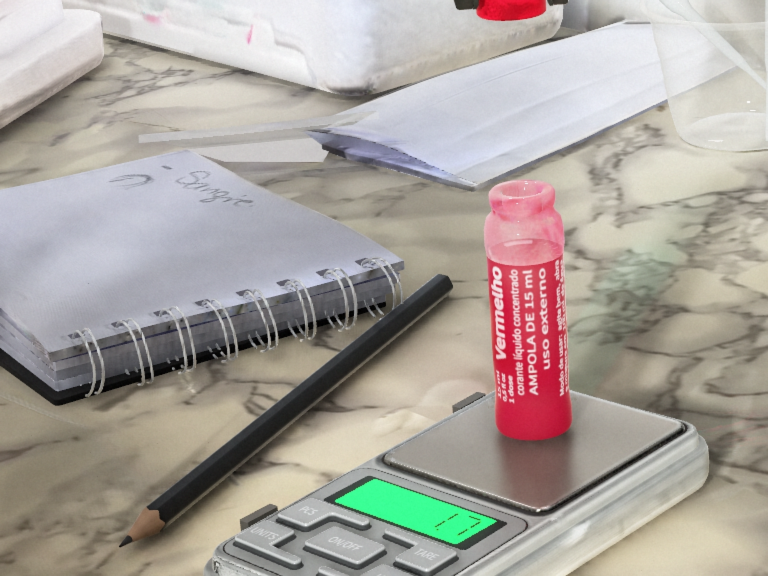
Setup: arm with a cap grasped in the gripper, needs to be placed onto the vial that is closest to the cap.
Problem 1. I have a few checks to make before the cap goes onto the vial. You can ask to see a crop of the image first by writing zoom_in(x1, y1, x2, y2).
zoom_in(390, 0, 660, 270)
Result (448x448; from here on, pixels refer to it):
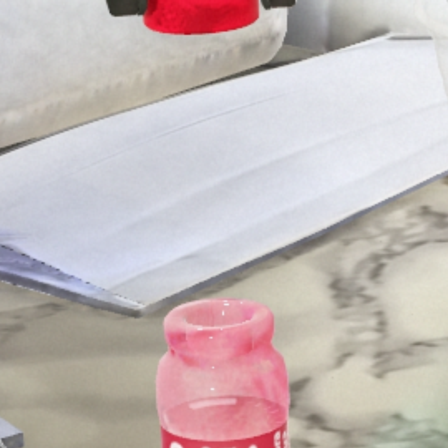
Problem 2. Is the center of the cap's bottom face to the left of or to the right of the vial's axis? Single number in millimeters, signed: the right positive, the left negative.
0
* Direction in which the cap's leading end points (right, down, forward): [0.07, 0.94, 0.34]
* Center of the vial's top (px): (218, 314)
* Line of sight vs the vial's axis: 71°
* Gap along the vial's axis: 41 mm
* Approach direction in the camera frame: [0.07, 0.93, 0.36]
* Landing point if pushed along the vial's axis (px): (216, 302)
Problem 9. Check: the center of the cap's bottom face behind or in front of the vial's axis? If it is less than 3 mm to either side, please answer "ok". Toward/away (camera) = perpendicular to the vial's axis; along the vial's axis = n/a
Behind
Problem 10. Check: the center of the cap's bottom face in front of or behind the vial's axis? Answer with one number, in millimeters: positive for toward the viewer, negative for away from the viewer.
-5
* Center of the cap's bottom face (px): (201, 21)
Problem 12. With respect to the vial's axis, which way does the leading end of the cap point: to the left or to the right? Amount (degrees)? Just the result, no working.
0°
